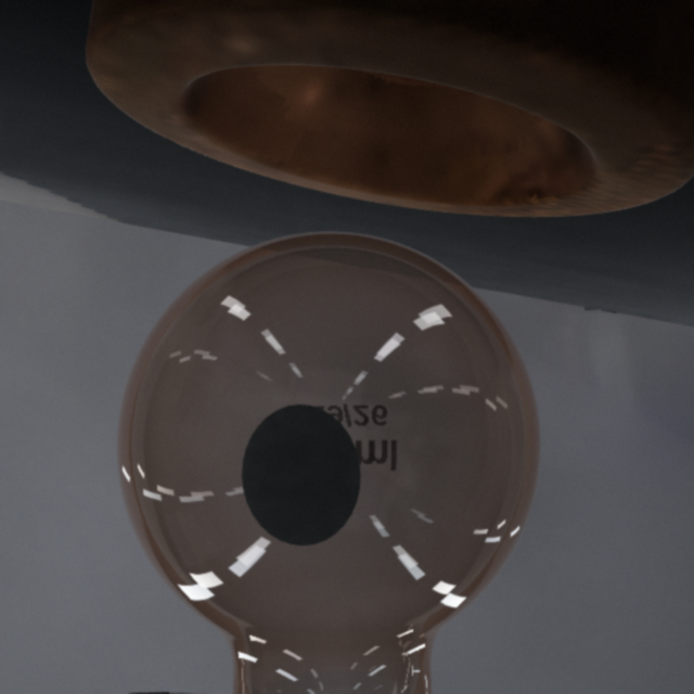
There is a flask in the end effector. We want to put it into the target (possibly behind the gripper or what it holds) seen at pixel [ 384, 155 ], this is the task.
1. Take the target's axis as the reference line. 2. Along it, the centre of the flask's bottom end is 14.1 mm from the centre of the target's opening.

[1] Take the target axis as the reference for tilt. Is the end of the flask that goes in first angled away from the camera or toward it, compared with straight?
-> away
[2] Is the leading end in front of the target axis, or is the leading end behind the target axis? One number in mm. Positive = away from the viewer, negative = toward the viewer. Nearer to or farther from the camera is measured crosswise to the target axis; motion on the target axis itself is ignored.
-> -6.9
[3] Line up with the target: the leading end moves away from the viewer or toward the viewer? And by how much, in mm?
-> Away, 6.9 mm
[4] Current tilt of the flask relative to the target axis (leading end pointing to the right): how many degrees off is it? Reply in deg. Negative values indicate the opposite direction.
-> -10.3
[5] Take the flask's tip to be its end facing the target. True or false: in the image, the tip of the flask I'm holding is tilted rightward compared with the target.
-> False
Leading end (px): (329, 241)
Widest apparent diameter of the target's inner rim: 420 px
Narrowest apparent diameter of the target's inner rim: 115 px
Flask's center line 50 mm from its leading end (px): (332, 642)
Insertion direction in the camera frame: [0.17, -0.98, -0.07]
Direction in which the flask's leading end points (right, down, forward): [-0.01, -0.99, 0.14]
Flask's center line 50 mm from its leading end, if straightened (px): (266, 603)
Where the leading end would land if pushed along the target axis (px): (347, 134)
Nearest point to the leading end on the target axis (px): (367, 253)
